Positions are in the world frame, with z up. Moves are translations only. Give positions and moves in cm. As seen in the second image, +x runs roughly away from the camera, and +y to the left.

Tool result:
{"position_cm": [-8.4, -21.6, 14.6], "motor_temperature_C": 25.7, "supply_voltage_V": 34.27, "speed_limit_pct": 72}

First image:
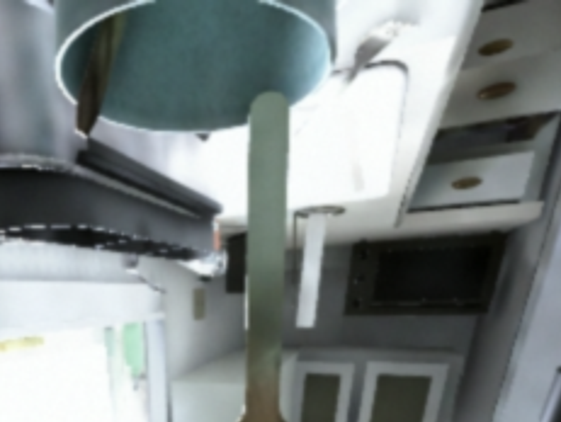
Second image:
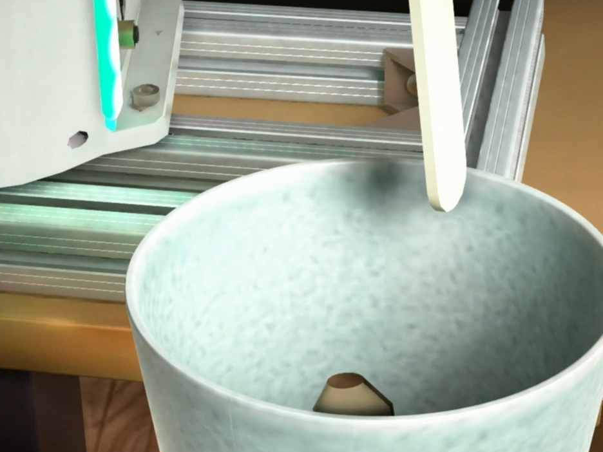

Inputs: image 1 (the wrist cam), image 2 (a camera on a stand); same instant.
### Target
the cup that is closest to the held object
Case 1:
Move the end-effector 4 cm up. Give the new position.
[-8.4, -21.6, 18.6]

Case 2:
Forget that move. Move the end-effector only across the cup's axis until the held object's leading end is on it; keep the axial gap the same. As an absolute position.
[-10.7, -20.3, 14.6]
